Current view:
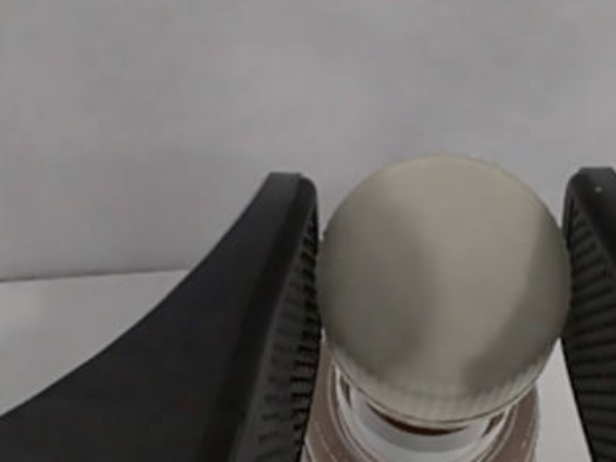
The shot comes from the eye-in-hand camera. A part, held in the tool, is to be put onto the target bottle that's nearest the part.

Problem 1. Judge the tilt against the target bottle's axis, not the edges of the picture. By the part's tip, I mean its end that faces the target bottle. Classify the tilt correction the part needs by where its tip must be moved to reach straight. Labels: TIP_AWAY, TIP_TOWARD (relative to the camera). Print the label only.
TIP_TOWARD
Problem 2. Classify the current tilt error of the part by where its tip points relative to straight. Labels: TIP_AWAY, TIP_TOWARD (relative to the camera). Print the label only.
TIP_AWAY
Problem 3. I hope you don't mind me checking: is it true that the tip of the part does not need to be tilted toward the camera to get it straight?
No
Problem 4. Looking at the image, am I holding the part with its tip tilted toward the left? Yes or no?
No
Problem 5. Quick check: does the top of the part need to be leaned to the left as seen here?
No.
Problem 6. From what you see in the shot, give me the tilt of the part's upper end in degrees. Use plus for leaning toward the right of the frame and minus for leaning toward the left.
-1.7°
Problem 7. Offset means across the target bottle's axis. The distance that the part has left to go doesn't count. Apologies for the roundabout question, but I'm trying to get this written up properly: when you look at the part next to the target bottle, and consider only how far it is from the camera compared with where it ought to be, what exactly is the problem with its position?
It's too far from the camera
